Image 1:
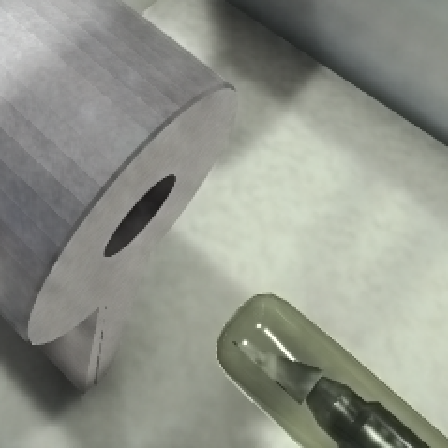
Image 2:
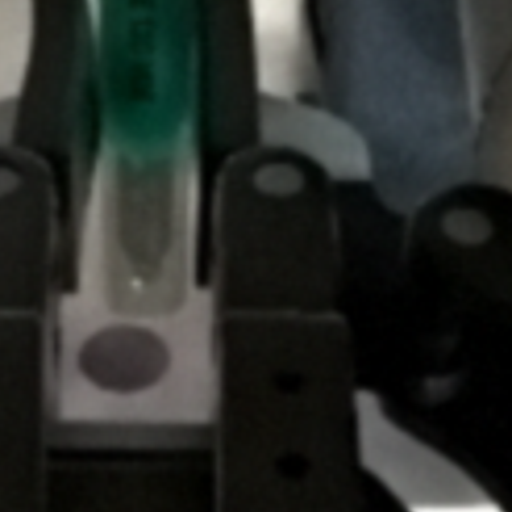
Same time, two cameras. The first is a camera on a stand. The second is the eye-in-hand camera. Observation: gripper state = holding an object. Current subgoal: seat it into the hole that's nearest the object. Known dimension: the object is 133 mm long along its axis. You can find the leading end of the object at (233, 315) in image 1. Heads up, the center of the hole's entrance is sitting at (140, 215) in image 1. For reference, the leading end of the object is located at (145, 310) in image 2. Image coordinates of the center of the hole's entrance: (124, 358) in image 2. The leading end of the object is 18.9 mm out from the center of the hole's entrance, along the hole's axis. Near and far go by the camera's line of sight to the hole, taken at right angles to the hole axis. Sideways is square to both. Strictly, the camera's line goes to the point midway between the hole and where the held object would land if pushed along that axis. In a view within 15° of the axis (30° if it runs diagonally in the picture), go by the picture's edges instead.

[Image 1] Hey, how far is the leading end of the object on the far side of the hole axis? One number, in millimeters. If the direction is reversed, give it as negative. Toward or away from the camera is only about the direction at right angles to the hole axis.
-5
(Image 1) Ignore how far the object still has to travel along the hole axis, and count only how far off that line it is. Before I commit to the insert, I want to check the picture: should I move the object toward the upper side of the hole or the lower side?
Move it toward the upper side in the picture.
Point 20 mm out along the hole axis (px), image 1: (250, 314)
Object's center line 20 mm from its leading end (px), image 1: (363, 433)
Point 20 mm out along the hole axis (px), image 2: (122, 289)
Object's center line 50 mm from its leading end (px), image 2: (146, 100)
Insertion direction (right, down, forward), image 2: [0.01, 0.56, 0.83]
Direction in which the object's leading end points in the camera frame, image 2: [0.00, 0.55, 0.84]
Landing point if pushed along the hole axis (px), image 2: (145, 374)
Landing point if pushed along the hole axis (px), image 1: (128, 219)
